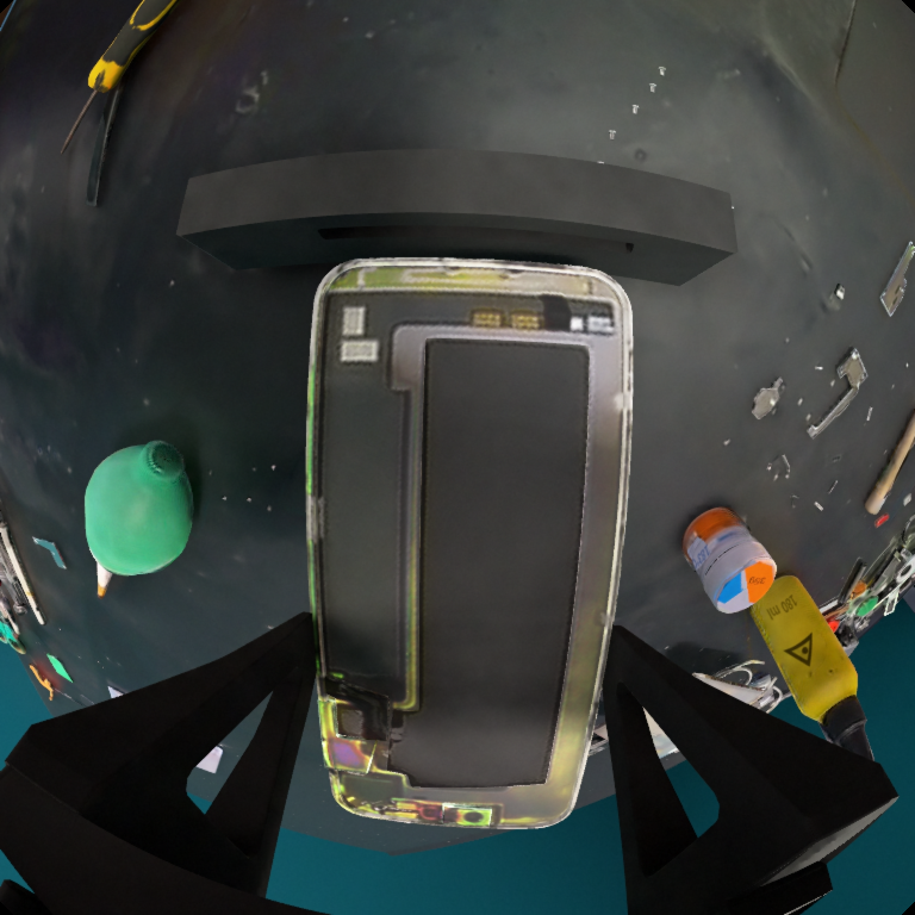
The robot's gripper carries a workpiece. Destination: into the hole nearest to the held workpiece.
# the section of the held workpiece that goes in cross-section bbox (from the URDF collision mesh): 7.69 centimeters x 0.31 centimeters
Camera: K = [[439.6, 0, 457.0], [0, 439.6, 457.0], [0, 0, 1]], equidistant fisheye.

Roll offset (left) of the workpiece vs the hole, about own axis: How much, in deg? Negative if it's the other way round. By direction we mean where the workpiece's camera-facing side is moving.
1
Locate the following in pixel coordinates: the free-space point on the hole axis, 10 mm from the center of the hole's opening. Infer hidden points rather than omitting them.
(475, 269)
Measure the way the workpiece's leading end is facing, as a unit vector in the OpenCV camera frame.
[0.05, -1.00, -0.06]
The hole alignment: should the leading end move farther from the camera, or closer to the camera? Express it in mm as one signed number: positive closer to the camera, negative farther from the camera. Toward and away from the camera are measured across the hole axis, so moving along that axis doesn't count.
-3.0
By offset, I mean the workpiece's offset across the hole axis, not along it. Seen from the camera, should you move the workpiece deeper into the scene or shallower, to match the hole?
Deeper
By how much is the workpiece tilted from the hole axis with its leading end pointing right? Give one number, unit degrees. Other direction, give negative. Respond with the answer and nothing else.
0
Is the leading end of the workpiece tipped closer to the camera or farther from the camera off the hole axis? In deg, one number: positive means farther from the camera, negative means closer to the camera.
2
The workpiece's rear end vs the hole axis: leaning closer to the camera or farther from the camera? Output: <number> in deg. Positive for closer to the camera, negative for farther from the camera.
2
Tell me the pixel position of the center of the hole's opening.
(477, 232)
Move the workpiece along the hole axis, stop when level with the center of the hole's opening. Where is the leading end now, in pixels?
(478, 227)
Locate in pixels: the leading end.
(476, 257)
